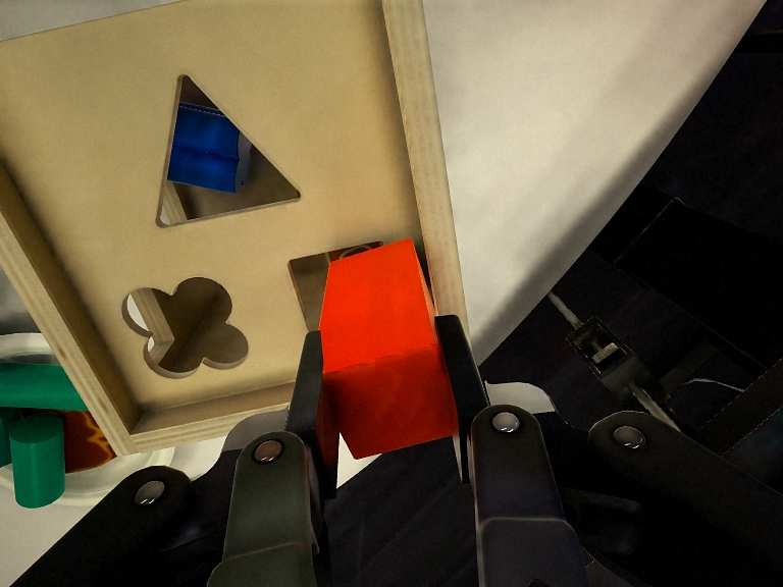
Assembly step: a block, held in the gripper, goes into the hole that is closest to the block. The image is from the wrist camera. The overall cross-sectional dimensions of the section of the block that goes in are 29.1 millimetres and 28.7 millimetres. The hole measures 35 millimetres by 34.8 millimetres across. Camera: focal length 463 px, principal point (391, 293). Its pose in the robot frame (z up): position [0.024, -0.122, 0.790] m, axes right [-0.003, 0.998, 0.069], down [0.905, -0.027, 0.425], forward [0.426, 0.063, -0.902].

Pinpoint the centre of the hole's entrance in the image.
(347, 295)
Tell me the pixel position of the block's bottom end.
(383, 285)
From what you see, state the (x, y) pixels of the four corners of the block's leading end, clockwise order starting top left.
(328, 261), (410, 235), (433, 307), (358, 329)
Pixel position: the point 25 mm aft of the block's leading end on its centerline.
(386, 324)
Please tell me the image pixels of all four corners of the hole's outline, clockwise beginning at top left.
(286, 260), (384, 240), (402, 326), (312, 345)
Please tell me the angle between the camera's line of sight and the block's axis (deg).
28
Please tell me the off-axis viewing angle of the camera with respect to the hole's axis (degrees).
25
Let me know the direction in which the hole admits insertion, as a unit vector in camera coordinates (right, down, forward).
[-0.07, -0.43, 0.90]
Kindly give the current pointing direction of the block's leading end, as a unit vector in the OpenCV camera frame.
[-0.05, -0.49, 0.87]
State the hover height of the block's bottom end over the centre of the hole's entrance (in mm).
6.1
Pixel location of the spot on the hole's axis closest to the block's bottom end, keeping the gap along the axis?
(346, 302)
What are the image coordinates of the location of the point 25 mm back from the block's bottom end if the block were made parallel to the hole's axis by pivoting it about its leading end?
(387, 319)
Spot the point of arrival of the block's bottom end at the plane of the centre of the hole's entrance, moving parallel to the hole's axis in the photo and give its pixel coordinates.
(382, 278)
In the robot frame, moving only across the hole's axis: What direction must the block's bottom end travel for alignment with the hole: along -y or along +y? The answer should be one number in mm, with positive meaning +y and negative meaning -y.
-12.8
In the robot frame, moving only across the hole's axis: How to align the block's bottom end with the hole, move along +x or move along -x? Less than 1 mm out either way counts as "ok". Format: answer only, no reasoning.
+x
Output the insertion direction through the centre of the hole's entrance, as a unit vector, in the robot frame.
[0.00, 0.00, -1.00]
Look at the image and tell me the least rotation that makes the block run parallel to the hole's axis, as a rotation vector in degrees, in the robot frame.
[-1, -4, 0]
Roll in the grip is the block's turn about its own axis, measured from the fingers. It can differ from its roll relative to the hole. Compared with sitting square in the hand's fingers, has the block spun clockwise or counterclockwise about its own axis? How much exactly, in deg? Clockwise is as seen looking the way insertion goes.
11° counterclockwise
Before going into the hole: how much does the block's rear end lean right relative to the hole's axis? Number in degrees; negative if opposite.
-1
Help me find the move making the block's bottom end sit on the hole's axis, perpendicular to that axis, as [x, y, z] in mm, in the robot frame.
[6.2, -12.8, 0.0]
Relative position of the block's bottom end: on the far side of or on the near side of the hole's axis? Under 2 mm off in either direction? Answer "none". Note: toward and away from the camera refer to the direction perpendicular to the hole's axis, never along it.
near side
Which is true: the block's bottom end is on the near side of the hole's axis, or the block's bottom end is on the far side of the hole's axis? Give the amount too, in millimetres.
6.1 mm to the near side
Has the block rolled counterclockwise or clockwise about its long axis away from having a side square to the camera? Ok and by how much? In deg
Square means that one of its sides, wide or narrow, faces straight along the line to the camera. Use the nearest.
14° counterclockwise
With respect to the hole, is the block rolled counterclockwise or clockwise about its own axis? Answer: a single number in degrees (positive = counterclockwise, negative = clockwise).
7
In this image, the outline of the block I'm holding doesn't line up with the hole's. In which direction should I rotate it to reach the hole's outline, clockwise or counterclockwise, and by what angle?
Clockwise, 7°.
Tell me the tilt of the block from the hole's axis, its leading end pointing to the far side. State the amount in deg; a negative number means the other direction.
-4
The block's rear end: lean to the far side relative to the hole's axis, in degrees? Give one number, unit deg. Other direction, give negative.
4
